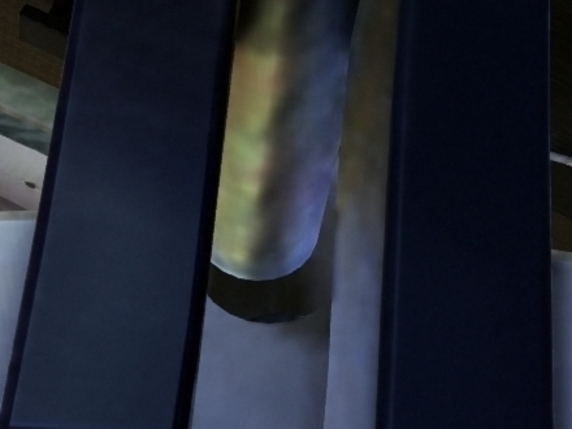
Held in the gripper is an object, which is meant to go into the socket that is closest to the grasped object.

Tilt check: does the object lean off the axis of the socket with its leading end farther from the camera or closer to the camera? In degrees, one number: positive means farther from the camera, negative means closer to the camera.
-2
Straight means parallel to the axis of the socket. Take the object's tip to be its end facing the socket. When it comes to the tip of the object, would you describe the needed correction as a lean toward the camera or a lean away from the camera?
Away
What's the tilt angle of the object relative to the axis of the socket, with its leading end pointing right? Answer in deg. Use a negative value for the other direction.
-7
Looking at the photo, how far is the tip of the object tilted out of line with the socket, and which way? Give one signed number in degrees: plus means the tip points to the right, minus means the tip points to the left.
-7°
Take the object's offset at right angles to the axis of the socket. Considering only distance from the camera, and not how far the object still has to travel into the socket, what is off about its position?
It is too close to the camera
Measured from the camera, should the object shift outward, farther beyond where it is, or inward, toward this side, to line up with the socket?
Outward
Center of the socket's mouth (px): x=272, y=250
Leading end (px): x=256, y=232
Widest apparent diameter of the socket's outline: 159 px
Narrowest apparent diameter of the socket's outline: 140 px
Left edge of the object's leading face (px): x=194, y=234
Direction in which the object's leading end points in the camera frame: [-0.16, 0.59, 0.79]
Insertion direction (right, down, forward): [-0.04, 0.56, 0.83]
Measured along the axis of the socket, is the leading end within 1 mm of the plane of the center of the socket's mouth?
No
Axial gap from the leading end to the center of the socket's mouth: 10 mm
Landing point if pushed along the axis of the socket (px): x=260, y=283
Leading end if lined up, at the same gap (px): x=268, y=198
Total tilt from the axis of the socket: 7°
